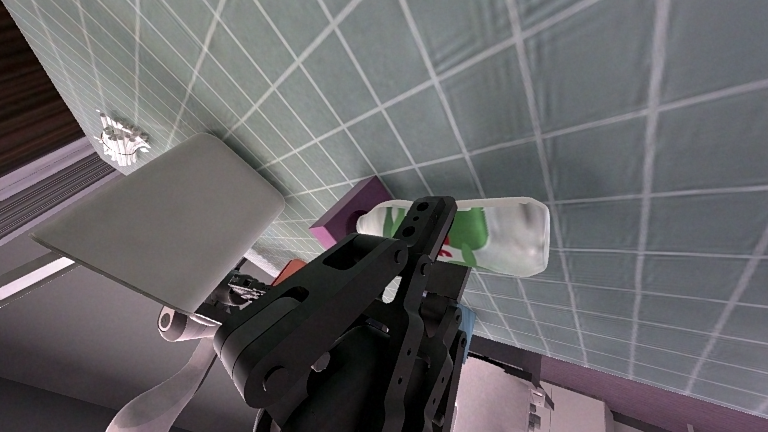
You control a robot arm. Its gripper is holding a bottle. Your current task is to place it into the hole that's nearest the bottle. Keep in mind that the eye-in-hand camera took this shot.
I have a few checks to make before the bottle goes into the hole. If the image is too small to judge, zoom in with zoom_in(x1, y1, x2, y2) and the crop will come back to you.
zoom_in(290, 100, 500, 310)
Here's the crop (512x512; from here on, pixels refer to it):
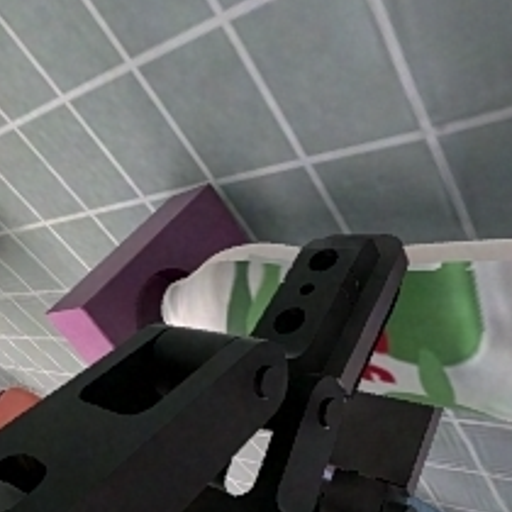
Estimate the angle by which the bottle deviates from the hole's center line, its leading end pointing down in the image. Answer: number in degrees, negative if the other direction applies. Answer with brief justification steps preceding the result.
Leading end at (179, 306)
50 mm back along its center line: (314, 315)
If it were straight, that would be at (299, 291)
The difference has a component of 26.1 px down in the image
At about 3.85 px/mm, that's 26.1 / 3.85 = 6.8 mm
Its rear end leans asin(6.8 / 50) = 8° that way, so its leading end points up in the image
Answer: -8
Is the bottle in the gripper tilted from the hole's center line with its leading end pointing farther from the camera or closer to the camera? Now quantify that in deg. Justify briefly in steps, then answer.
If it were straight, the bottle would be seen about 38° from end-on
It's seen about 45° from end-on
Its rear end leans 45 - 38 = 7° farther from the camera, so its leading end points closer to the camera
Answer: closer, 7°
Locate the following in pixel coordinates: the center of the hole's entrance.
(176, 316)
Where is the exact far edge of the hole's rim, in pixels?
(212, 311)
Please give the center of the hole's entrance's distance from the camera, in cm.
18.2 cm
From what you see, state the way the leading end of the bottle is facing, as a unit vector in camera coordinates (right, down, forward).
[-0.77, -0.02, 0.64]
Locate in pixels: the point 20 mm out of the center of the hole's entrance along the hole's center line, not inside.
(217, 311)
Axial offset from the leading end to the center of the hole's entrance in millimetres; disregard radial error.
1.7 mm
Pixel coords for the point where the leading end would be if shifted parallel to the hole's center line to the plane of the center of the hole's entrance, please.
(176, 307)
